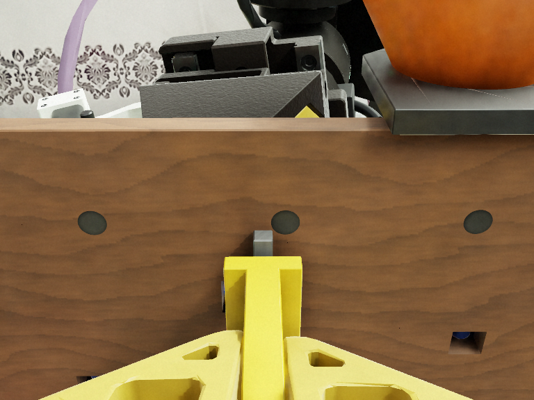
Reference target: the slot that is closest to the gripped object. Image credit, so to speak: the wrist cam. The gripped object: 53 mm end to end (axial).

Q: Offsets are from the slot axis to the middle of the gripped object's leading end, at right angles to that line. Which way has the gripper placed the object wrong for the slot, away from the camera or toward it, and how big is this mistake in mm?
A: Toward the camera, 10.6 mm.

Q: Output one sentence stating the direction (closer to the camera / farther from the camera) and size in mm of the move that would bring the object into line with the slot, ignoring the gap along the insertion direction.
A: Move it 10.6 mm farther from the camera.

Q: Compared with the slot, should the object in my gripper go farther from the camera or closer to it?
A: It should go farther from the camera.
